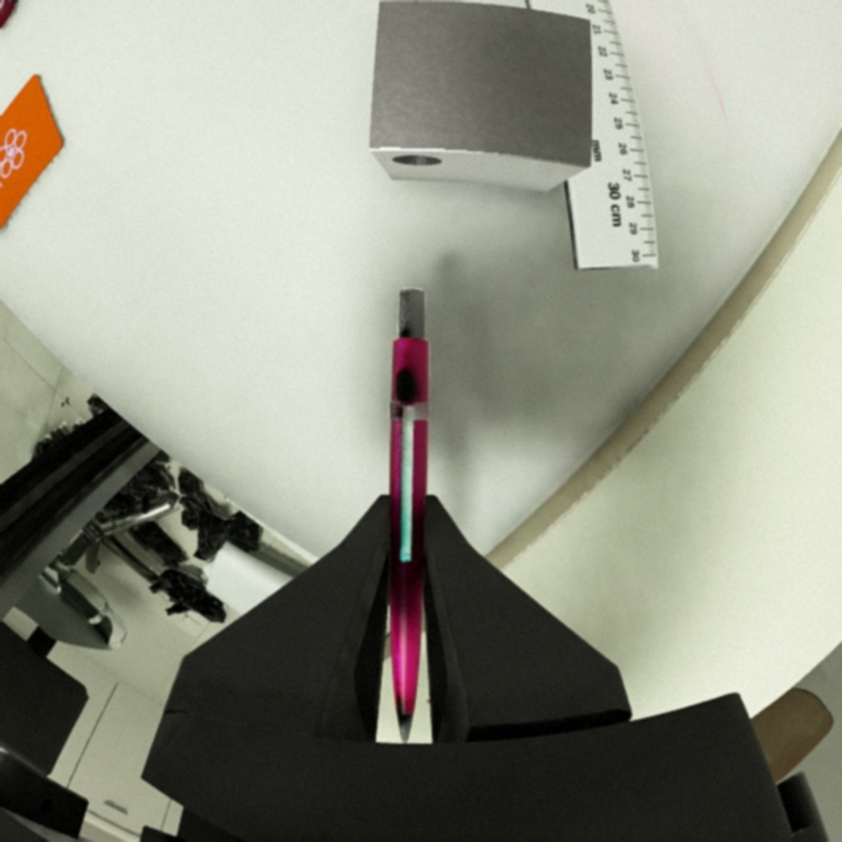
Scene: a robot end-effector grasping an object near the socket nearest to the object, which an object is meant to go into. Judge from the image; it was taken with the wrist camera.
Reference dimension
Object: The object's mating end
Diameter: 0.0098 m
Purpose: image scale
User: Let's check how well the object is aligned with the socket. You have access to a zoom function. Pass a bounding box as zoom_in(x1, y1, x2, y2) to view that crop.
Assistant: zoom_in(190, 60, 600, 470)
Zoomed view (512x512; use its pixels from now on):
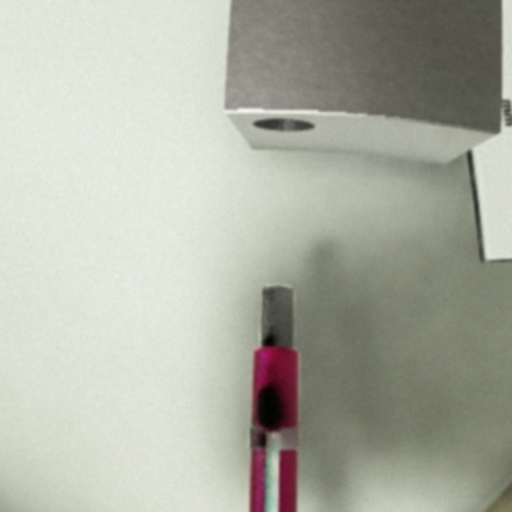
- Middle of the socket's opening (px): [283, 125]
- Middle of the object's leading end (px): [278, 287]
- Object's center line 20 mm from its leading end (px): [275, 383]
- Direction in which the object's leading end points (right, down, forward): [0.02, -1.00, -0.07]
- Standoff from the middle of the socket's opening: 34.7 mm
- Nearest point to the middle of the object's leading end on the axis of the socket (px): [276, 286]
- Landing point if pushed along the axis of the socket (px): [285, 123]
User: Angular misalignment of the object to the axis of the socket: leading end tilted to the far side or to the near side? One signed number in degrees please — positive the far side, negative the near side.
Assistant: 18
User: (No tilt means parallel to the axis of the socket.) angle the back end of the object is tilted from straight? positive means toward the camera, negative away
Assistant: +18°
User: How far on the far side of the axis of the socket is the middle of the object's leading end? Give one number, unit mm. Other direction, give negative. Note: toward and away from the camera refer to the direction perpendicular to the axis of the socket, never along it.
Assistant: -2.3
